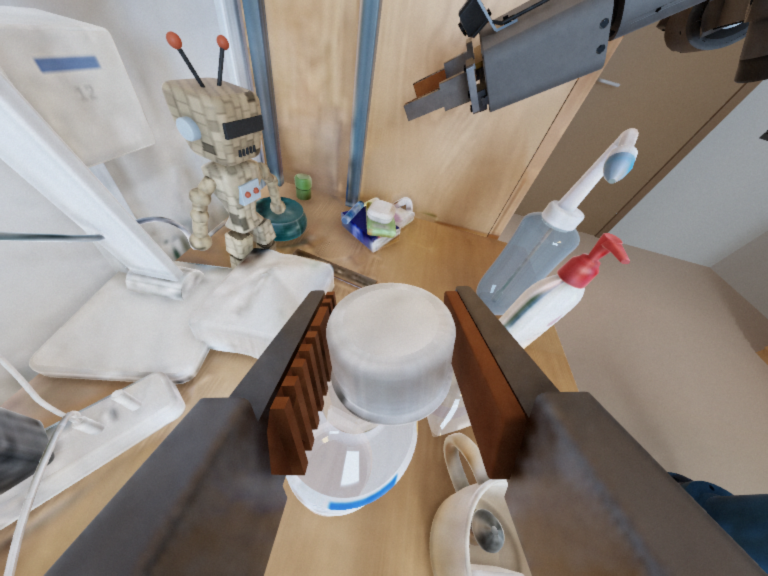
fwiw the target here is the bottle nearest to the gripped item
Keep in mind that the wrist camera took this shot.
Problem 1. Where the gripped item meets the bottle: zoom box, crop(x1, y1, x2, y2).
crop(260, 280, 480, 500)
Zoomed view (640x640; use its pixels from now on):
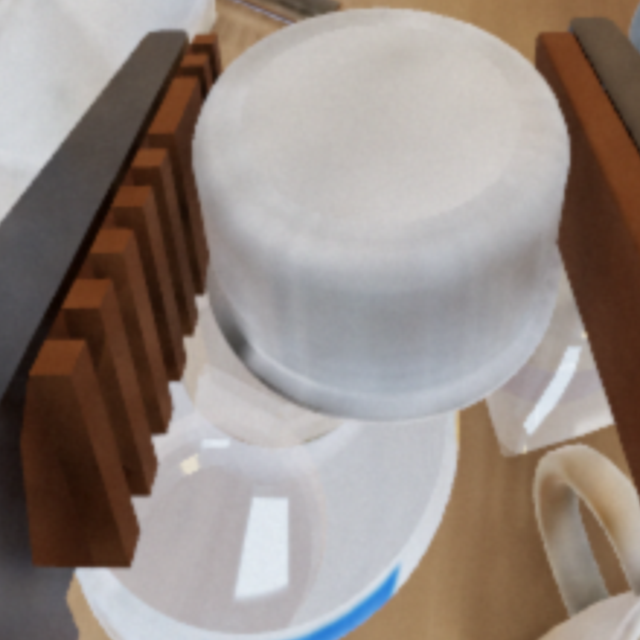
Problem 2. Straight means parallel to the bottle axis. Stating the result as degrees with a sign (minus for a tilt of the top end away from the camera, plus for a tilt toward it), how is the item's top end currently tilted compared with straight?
-5.8°
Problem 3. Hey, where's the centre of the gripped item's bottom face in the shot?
(380, 248)
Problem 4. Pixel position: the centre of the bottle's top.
(292, 294)
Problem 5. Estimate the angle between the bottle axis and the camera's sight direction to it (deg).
22.5°
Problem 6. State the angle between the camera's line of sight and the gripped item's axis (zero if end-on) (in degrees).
35.5°
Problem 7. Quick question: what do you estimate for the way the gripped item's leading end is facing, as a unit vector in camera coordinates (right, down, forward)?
[0.02, 0.80, 0.61]
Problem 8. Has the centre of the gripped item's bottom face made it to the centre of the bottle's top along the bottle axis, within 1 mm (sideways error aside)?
No
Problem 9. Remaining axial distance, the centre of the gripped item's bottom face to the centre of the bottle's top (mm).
18 mm
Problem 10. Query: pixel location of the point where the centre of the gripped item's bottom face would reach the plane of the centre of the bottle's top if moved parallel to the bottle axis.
(345, 322)
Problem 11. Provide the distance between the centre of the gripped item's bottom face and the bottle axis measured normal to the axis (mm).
6 mm
